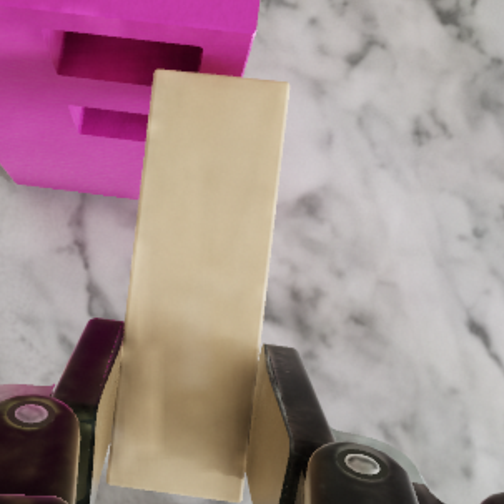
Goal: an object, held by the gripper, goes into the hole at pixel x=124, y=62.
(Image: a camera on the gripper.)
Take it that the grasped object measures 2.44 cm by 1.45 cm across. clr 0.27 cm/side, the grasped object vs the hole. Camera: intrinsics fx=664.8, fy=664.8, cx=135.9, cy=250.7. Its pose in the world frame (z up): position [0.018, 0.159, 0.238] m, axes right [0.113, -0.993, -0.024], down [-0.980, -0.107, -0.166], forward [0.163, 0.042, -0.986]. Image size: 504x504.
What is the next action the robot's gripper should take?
Swing the object's rear end 9° to the near side, pivoting on its leading end. Shift the object 18.7 mm left and 3.3 mm to the far side. Then push it straight in.
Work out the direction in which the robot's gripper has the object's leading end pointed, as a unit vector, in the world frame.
[0.99, -0.01, 0.15]
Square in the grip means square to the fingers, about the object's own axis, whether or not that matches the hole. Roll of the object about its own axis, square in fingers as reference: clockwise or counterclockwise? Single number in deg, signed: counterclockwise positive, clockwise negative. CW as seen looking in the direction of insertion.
1
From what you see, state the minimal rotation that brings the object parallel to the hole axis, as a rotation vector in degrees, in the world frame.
[0, 9, -1]
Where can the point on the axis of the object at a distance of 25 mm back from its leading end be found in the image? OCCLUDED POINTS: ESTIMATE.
(204, 216)
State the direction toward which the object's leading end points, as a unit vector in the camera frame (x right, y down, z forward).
[0.12, -0.99, 0.01]
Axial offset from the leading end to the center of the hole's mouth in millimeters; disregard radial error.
3.5 mm
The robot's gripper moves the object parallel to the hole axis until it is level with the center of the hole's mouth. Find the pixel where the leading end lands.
(221, 67)
